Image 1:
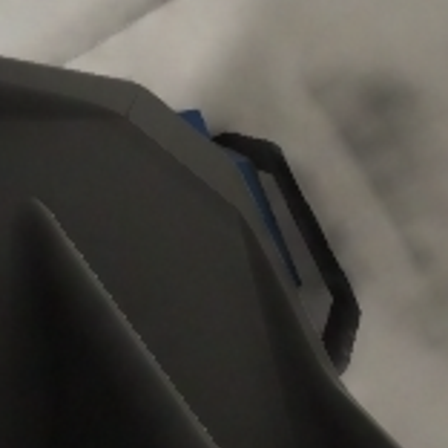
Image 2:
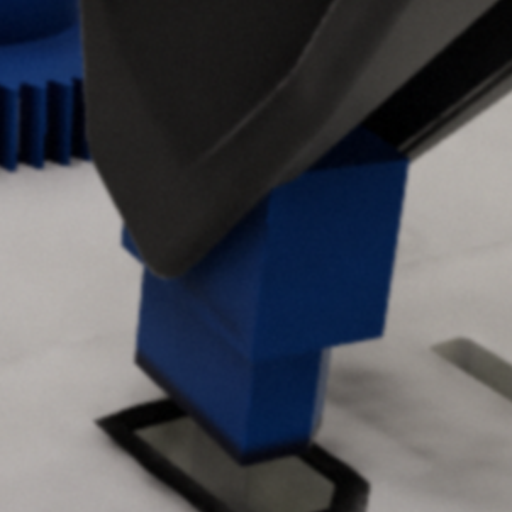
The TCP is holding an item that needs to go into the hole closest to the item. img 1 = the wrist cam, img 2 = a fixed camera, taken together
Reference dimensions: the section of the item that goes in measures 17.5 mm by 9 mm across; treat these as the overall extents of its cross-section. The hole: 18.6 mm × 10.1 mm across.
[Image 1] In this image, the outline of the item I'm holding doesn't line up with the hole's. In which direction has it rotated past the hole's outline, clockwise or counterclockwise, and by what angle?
Clockwise, 5°.
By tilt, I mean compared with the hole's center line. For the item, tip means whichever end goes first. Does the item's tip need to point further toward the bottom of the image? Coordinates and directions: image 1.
Yes
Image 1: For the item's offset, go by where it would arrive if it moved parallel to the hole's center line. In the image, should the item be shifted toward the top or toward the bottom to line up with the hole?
Toward the bottom
